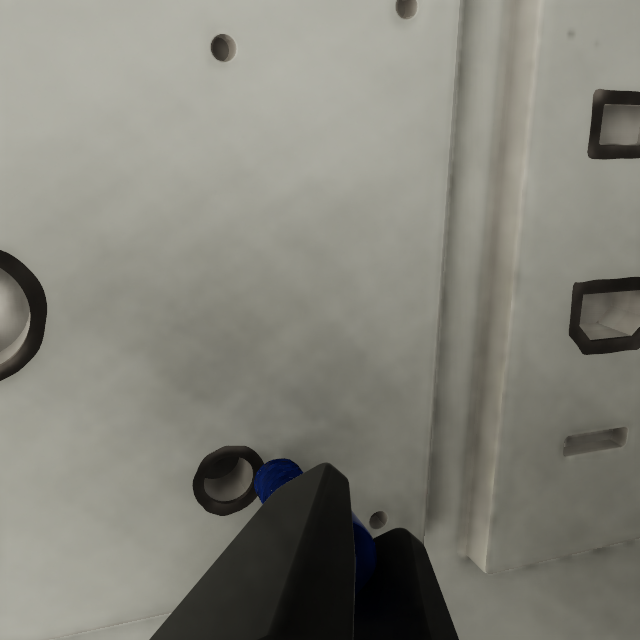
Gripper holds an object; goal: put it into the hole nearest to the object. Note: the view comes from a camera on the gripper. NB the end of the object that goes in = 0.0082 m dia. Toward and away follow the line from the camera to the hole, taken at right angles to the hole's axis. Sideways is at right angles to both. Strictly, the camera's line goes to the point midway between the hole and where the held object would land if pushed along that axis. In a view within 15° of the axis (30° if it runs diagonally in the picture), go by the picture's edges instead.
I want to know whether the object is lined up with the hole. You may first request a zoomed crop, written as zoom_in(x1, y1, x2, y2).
zoom_in(160, 350, 370, 560)
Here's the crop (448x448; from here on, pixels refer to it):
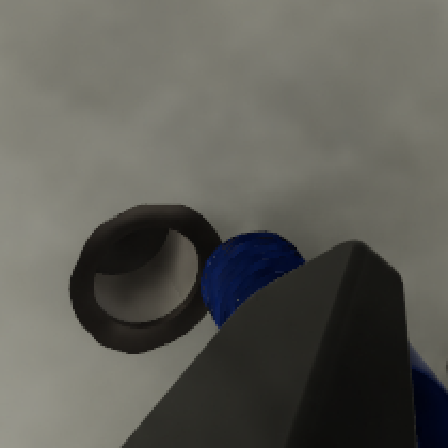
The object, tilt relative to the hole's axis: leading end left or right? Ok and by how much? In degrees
Right, 1.3°
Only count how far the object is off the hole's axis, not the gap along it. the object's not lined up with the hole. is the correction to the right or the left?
to the left
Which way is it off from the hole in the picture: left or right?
Right
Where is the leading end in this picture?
(251,277)
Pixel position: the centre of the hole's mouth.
(148,278)
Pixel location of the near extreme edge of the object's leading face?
(226,236)
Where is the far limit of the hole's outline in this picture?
(173,317)
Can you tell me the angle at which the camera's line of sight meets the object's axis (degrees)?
27.7°
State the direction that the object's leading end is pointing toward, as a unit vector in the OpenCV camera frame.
[-0.31, -0.19, 0.93]
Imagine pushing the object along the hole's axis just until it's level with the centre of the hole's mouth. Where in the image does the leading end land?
(230,247)
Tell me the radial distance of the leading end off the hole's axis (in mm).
7.1 mm
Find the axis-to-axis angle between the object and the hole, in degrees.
5.7°
